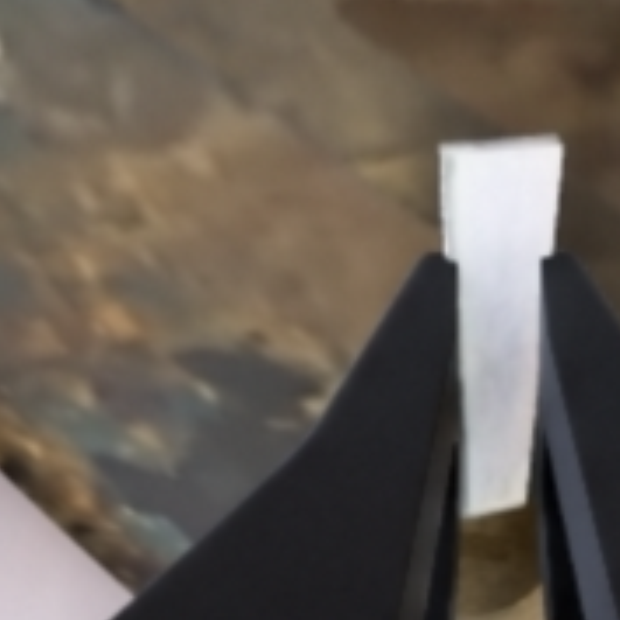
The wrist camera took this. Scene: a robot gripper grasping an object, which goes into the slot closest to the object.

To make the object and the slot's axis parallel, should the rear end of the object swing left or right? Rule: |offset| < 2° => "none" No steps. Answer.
none
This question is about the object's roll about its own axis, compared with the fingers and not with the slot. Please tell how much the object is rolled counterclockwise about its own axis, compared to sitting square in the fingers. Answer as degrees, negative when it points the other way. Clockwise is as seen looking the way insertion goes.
8
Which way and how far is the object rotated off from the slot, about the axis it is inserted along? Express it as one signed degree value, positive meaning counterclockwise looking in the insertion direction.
+17°
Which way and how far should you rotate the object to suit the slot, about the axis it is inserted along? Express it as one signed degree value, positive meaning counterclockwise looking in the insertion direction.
-17°
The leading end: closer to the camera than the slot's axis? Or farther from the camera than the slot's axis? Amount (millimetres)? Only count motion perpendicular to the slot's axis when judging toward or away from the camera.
farther, 0.2 mm
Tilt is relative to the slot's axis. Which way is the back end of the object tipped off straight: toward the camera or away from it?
The back end is tipped away from the camera.
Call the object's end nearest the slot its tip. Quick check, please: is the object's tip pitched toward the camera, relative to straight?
Yes
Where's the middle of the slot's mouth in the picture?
x=465, y=544
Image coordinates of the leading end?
x=490, y=509
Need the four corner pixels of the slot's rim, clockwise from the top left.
x=424, y=525, x=513, y=537, x=508, y=563, x=417, y=550
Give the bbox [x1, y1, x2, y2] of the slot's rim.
[417, 525, 513, 563]
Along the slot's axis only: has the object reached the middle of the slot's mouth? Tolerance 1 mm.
no
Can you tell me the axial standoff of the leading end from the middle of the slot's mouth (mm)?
5.4 mm
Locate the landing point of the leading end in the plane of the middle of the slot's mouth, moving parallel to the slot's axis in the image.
x=490, y=542
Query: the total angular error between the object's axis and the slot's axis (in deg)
12°
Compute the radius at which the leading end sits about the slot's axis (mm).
2.3 mm
